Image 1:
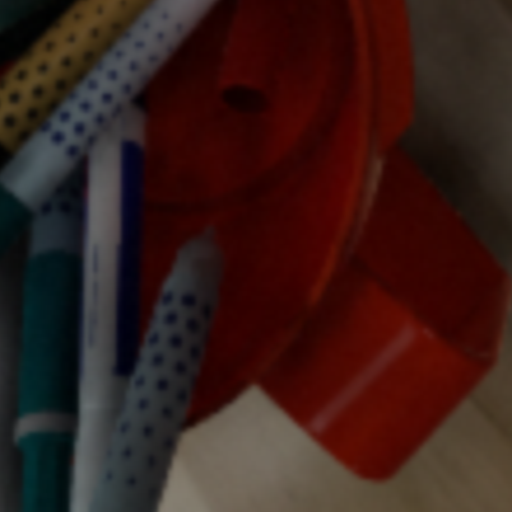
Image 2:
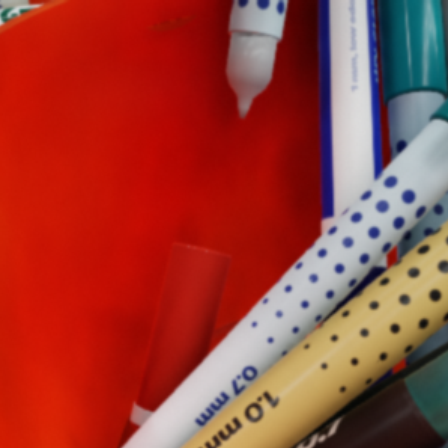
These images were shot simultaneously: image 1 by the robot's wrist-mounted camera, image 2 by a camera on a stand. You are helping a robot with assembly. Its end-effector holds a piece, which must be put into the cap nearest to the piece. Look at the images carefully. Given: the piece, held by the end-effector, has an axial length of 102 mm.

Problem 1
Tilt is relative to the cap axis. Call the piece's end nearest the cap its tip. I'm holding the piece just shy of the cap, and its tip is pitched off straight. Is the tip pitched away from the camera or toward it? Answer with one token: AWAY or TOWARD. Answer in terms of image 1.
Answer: AWAY
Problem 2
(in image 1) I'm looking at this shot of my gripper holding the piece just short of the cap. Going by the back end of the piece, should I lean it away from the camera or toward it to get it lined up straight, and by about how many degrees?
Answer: Away from the camera, 11.6°
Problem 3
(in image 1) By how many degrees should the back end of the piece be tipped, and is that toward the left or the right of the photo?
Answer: 3.3°, toward the right.
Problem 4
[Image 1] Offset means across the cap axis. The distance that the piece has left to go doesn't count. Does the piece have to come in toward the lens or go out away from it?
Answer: in
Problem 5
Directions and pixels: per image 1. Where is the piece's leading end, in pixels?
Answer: (212, 224)
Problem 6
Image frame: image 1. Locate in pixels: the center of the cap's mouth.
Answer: (244, 99)
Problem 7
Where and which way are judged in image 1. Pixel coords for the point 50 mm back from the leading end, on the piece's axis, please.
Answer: (132, 481)
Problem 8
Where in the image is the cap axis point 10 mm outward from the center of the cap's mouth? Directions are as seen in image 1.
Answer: (233, 142)
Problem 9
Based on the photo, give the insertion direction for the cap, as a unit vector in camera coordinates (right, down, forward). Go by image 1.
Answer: [0.23, -0.78, 0.57]
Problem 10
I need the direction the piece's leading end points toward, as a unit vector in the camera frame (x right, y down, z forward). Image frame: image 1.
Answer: [0.27, -0.64, 0.72]
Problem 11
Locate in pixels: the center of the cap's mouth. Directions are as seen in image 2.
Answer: (201, 249)
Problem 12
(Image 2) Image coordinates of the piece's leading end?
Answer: (241, 118)
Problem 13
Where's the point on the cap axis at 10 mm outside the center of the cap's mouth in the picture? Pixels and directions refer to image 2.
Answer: (213, 197)
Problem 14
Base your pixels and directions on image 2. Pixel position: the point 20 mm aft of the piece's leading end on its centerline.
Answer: (258, 9)
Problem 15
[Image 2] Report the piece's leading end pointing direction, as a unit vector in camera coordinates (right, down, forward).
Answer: [-0.15, 0.98, 0.16]
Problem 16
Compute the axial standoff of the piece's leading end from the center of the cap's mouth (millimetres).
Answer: 26.1 mm
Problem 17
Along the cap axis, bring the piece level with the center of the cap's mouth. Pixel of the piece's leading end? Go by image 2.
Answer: (210, 252)
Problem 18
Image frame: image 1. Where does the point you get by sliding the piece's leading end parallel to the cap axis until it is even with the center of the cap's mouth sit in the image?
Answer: (241, 105)
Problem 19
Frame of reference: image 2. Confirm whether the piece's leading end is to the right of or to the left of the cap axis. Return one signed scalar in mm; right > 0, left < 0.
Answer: 1.8
